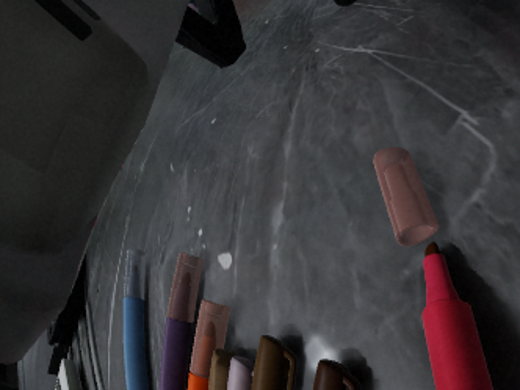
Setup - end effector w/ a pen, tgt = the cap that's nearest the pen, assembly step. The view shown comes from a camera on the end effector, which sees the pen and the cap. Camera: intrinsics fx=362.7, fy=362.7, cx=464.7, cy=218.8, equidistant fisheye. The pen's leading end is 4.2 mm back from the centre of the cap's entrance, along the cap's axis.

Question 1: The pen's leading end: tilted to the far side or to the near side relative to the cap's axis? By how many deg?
Far side, 14 deg

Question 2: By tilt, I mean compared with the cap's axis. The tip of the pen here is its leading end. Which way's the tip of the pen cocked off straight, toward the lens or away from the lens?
Away

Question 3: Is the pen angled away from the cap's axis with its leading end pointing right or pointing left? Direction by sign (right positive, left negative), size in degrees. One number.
7

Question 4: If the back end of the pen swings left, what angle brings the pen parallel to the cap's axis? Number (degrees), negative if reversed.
-7

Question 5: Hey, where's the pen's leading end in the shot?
(431, 242)

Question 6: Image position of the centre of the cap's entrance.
(416, 234)

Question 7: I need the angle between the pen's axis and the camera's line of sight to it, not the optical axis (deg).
52 deg

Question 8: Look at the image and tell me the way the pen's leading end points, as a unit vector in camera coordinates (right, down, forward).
[-0.22, -0.74, 0.64]

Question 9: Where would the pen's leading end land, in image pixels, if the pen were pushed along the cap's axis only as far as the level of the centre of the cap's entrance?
(427, 232)

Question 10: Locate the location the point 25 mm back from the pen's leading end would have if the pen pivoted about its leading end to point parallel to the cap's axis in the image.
(457, 309)

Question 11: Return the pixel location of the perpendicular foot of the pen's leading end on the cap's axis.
(420, 245)
